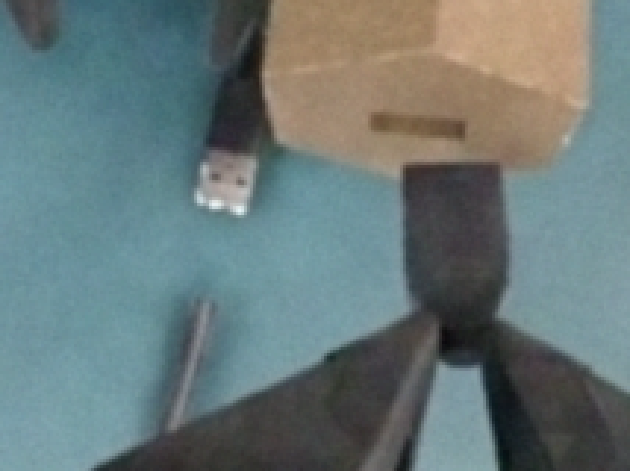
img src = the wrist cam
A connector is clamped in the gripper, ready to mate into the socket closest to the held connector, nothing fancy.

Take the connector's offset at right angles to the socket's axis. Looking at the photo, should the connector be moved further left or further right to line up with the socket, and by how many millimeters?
Further left, 6 mm
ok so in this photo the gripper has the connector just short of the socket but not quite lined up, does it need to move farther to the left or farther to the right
farther to the left
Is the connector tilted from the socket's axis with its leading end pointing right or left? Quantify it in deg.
6° left
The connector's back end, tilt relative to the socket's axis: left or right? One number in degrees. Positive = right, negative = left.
+6
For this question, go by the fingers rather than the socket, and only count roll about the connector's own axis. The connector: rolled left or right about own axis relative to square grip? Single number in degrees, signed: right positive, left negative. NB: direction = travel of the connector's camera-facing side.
+3
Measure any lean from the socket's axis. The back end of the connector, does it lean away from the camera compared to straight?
No
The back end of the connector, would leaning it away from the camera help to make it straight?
Yes
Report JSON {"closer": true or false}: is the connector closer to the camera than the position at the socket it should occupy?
{"closer": true}
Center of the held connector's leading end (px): (451, 174)
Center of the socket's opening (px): (419, 126)
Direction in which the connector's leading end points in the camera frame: [-0.06, -0.85, 0.53]
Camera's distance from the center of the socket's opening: 18.4 cm
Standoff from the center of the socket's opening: 11 mm
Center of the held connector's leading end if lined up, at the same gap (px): (414, 181)
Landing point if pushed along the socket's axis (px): (455, 117)
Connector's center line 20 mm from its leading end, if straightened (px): (443, 287)
